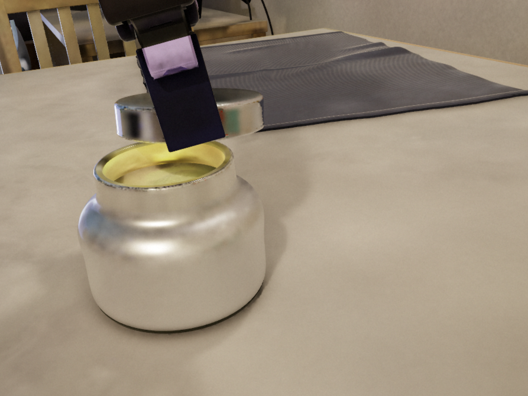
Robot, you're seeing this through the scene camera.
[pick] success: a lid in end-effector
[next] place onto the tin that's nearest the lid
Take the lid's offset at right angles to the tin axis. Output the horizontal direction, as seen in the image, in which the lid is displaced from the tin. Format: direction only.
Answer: right
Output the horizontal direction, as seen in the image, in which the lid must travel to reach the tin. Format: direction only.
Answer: left
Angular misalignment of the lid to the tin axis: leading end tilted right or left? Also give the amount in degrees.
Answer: 2° left
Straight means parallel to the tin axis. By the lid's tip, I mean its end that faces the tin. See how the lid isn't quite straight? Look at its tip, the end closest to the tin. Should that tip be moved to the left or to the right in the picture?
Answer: Right
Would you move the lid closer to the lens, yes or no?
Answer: Yes
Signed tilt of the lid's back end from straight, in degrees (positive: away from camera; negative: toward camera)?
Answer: +7°
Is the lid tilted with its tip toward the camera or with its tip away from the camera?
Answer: It's tilted 7° with its tip toward the camera.
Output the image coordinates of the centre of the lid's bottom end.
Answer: (191, 128)
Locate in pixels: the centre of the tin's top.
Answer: (163, 159)
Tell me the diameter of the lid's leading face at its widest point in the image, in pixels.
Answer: 148
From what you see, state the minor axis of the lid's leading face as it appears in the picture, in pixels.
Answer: 27
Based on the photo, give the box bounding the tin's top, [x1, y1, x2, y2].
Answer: [93, 136, 233, 188]
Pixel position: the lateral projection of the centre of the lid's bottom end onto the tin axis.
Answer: (161, 140)
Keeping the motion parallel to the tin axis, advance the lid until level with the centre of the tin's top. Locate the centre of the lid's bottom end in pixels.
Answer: (193, 146)
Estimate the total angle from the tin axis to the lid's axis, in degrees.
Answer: 8
